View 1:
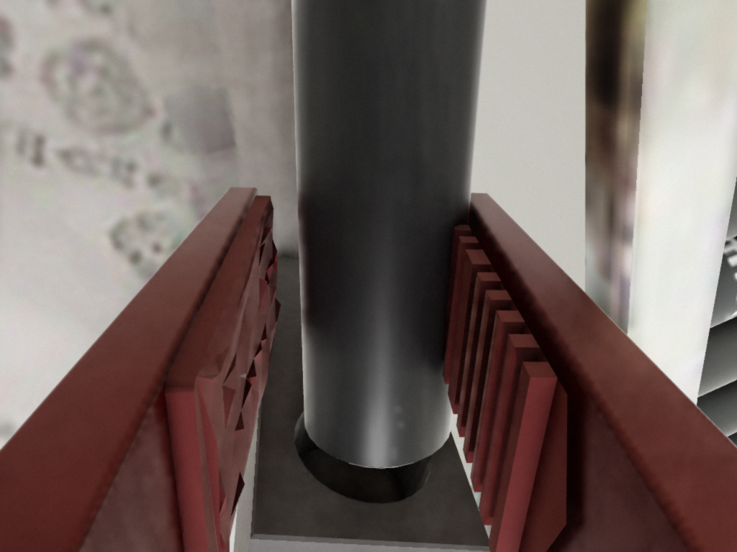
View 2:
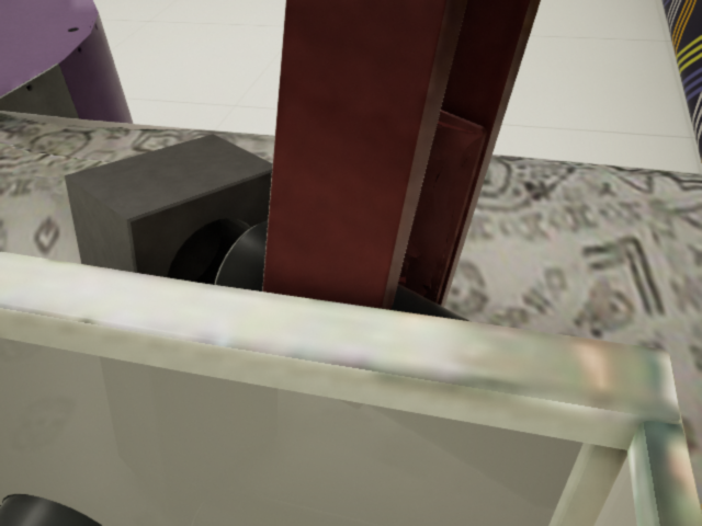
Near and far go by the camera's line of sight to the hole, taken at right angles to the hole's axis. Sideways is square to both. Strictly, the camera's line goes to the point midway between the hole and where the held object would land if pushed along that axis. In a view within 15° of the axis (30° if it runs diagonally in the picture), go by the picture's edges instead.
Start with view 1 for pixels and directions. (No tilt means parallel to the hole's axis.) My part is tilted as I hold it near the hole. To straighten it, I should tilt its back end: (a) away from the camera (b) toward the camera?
b

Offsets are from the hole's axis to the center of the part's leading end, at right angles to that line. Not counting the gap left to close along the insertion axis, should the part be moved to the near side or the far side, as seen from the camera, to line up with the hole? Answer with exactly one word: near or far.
far

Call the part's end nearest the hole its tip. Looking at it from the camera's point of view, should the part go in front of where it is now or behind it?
behind

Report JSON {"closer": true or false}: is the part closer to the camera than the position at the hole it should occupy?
{"closer": true}

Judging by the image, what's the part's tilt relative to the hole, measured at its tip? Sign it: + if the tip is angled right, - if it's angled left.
15°
